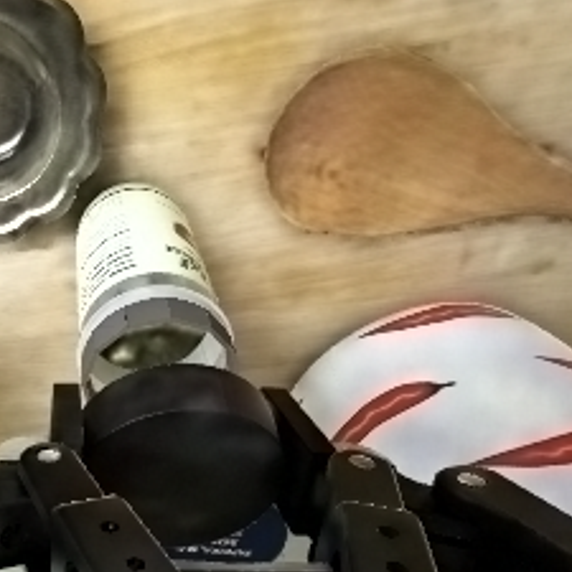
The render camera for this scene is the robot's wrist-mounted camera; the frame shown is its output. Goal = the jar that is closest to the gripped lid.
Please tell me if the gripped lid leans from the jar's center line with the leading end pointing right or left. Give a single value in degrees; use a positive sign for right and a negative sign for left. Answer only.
1

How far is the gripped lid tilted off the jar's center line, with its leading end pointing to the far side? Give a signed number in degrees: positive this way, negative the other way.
-4

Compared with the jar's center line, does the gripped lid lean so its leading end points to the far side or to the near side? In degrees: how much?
4° to the near side

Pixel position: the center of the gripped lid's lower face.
[170, 440]

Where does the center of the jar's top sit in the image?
[160, 385]

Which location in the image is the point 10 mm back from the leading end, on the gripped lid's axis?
[176, 470]

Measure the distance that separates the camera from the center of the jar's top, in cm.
18.0 cm

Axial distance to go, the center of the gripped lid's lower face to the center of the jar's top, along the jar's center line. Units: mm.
23.5 mm

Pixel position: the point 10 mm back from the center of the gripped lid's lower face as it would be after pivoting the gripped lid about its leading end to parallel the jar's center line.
[176, 467]

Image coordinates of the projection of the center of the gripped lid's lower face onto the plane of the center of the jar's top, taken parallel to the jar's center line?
[159, 385]

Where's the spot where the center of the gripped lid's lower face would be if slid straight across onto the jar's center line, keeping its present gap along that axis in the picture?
[171, 440]
